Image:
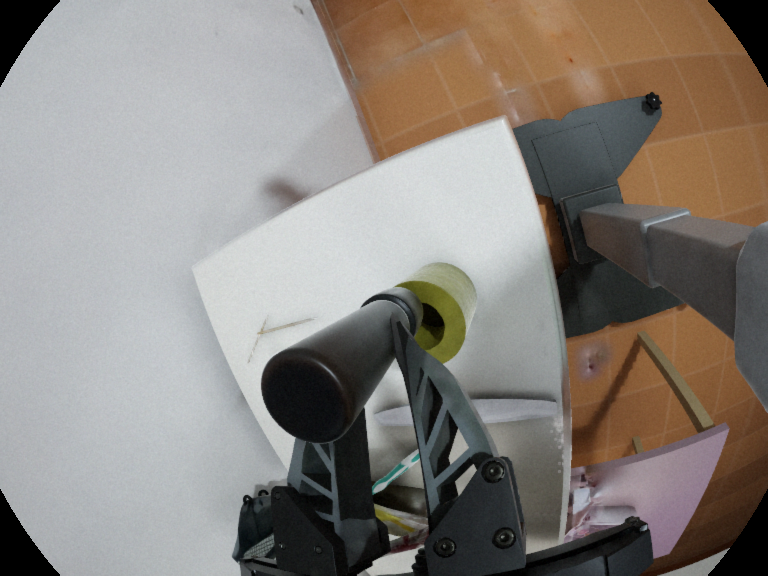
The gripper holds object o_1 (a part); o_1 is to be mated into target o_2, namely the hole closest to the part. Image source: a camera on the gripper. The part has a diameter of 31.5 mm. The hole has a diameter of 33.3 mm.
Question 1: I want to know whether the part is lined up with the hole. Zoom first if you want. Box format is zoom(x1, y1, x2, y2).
zoom(220, 230, 450, 460)
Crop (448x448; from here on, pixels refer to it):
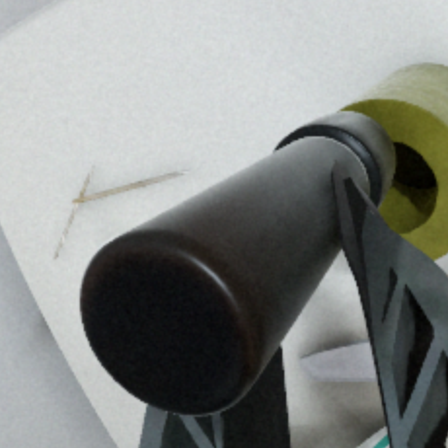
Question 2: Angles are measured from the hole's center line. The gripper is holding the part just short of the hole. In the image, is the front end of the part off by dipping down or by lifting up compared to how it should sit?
down
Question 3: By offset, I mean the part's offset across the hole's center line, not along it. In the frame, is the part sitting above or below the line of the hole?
Above
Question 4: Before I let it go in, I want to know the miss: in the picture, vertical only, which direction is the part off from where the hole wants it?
Up
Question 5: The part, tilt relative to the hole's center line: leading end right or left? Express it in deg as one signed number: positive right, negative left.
-9.2
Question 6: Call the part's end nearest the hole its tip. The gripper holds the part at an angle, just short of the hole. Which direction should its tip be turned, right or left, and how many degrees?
Right, 9.2 degrees
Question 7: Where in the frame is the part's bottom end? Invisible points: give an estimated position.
[348, 159]
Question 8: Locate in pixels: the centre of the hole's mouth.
[387, 188]
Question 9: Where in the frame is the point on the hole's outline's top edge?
[389, 139]
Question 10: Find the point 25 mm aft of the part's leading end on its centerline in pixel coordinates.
[330, 176]
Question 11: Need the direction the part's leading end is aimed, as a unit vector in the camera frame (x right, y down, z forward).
[0.24, -0.11, 0.96]
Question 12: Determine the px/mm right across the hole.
3.0
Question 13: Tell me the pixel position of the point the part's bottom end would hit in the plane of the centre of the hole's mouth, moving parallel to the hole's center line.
[353, 154]
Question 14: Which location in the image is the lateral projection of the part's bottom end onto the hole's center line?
[382, 194]
